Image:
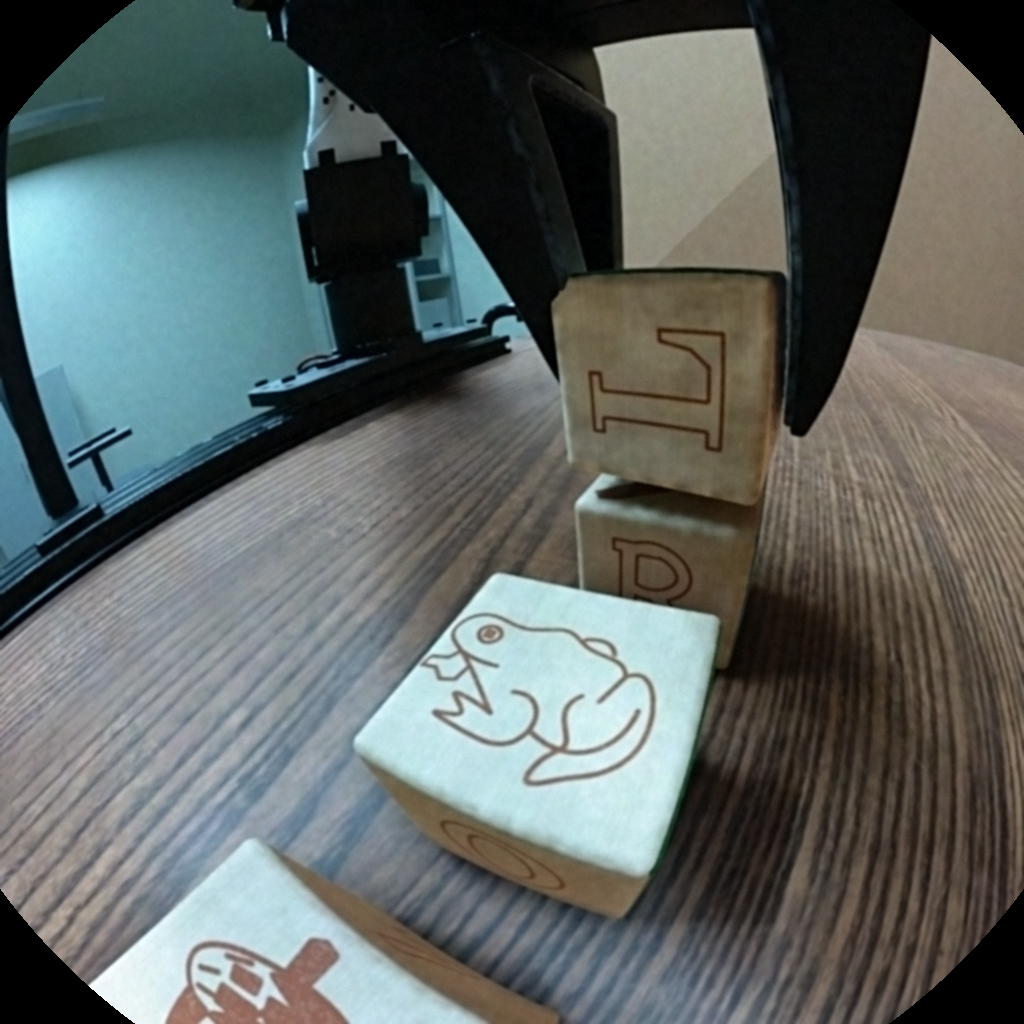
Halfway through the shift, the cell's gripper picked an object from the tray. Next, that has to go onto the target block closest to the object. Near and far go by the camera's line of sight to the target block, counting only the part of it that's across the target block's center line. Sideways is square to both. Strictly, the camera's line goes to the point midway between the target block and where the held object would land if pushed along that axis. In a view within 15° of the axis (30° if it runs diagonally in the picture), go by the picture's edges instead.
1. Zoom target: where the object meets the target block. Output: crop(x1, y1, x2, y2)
crop(460, 230, 850, 620)
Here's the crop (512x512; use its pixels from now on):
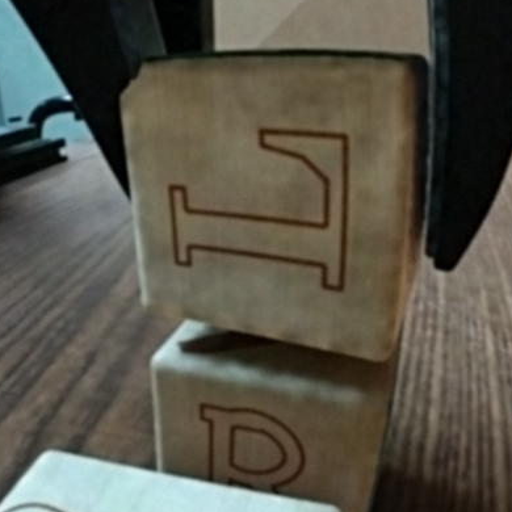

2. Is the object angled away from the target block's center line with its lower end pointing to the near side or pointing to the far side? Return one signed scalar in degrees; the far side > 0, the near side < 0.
1

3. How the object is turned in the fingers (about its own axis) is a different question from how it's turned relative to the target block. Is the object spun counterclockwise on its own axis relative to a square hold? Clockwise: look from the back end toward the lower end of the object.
No

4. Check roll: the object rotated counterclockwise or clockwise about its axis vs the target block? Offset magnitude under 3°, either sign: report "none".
Clockwise

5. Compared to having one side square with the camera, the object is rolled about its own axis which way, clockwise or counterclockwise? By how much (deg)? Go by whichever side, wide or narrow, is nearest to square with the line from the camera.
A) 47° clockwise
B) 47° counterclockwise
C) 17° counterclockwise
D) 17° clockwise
D

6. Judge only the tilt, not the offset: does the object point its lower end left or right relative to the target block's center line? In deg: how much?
0°

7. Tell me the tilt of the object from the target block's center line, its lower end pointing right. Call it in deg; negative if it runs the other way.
0
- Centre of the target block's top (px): (293, 322)
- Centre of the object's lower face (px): (295, 288)
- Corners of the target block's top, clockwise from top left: (224, 271), (407, 296), (394, 402), (146, 355)
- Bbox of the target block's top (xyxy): [146, 271, 407, 402]
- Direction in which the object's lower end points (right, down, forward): [0.14, 0.85, 0.51]
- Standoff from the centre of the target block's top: 5.1 mm
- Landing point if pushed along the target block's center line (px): (294, 323)
